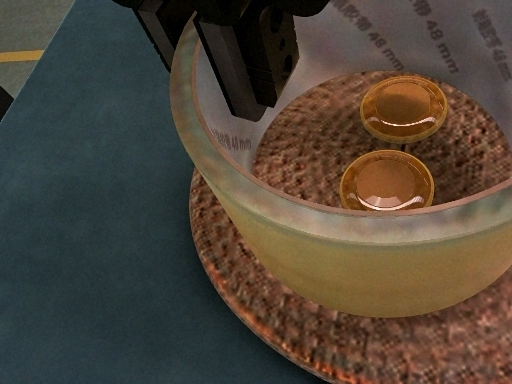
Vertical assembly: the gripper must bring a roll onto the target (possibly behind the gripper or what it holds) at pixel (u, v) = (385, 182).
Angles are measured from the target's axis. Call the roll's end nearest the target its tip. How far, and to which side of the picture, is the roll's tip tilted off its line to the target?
2° to the left

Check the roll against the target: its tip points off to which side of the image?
Left

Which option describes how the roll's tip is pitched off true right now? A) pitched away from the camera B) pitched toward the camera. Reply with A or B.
A

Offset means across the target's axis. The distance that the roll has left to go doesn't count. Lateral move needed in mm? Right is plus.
3.1 mm

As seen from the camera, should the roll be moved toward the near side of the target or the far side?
far

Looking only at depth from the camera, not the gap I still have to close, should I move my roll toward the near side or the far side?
Toward the far side.
